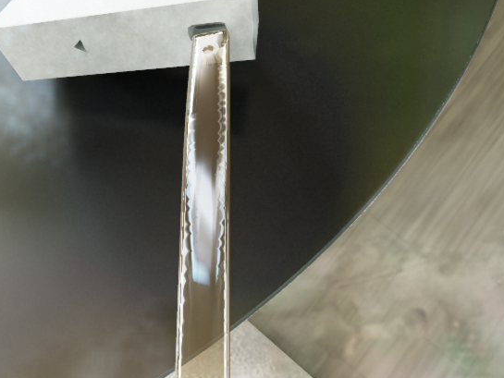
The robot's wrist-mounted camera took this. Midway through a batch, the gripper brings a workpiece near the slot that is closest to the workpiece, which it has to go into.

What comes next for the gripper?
Tilt the workpiece's tail end 7.0° left and 2.3° towards the camera, pivoting on its leading end. Shift the workpiece 1.8 mm left. Then guide it straight in.
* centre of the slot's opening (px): (207, 32)
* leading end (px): (210, 36)
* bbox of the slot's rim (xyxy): [187, 21, 227, 41]
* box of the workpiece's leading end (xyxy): [192, 27, 229, 44]
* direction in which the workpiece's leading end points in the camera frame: [0.01, -0.88, 0.47]
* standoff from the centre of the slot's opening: 1.9 mm
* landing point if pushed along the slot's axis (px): (211, 33)
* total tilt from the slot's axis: 7.3°
